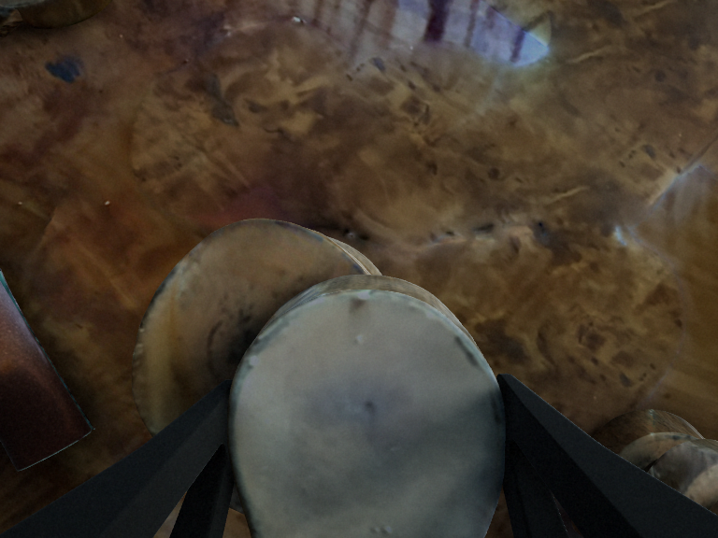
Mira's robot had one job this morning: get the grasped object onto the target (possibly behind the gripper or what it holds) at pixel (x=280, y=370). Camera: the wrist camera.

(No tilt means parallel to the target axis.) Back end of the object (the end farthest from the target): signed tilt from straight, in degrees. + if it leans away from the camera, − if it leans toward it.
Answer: 2°
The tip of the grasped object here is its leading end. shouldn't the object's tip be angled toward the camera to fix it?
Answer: no
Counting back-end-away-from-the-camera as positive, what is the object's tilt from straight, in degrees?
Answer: 2 degrees
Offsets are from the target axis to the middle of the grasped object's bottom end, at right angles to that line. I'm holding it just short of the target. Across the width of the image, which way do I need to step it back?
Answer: To the left.
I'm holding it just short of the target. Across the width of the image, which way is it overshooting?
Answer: To the right.
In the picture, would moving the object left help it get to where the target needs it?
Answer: Yes
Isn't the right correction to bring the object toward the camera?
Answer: Yes
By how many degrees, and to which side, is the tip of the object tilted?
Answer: 5° to the right
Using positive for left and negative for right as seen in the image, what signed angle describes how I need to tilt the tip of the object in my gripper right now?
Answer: 5°
